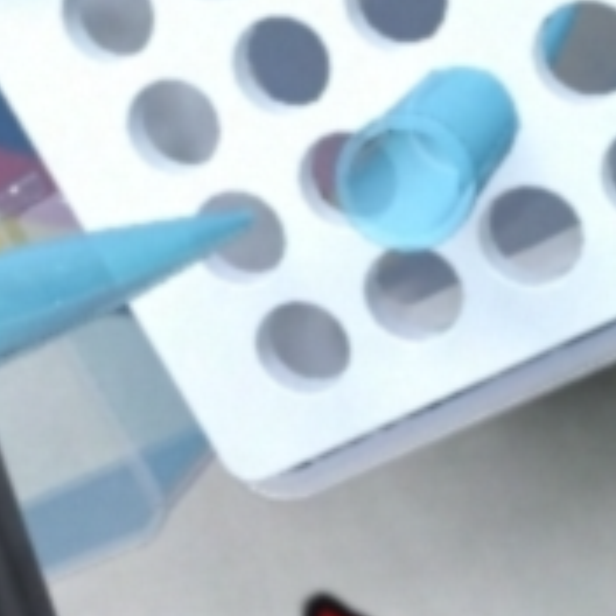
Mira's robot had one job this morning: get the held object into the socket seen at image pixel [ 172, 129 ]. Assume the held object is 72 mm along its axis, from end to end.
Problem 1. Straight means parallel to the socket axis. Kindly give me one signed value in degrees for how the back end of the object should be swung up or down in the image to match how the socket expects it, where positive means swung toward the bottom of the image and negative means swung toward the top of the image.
+8.0°

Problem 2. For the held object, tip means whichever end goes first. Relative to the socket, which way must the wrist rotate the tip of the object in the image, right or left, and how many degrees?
Left, 4.2 degrees

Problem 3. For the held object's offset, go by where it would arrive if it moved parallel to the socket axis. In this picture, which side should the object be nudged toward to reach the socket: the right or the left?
It should be nudged toward the left.

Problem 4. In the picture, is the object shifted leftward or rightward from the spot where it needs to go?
It's shifted rightward.

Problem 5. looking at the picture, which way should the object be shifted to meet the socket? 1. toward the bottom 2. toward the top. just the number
2

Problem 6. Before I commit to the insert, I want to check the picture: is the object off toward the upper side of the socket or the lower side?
It's off toward the lower side in the picture.
